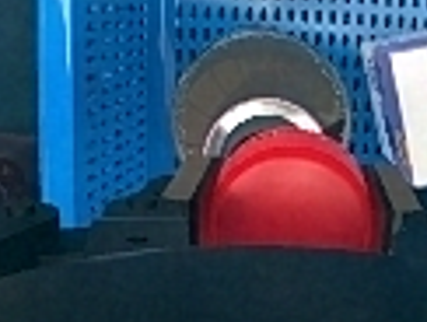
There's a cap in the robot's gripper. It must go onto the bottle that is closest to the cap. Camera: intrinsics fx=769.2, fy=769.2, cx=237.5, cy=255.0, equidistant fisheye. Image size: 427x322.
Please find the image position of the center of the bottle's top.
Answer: x=268, y=175
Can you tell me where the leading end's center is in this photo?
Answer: x=291, y=202
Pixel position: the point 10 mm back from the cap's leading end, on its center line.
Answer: x=291, y=217
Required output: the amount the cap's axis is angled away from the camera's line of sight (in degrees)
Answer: 16
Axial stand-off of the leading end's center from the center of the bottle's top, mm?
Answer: Can't tell exactly from nearly end-on: probably 20 to 39 mm. A look from the side would help.
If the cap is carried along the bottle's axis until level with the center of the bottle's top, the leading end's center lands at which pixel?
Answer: x=283, y=168
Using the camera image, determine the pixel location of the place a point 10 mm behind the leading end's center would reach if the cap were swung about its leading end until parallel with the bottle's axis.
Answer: x=294, y=216
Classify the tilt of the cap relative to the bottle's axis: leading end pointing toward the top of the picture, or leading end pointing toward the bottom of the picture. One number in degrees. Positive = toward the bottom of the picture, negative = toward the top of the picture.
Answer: -1
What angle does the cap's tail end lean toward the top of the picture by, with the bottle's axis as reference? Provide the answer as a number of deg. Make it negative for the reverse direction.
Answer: -1
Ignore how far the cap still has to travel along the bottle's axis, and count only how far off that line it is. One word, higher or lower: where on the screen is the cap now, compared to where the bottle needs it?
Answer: higher
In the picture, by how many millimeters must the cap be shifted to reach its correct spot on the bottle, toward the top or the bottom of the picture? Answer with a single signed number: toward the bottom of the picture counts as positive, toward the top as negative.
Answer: +1.7 mm
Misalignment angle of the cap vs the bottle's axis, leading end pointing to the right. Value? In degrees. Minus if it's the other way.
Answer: 3
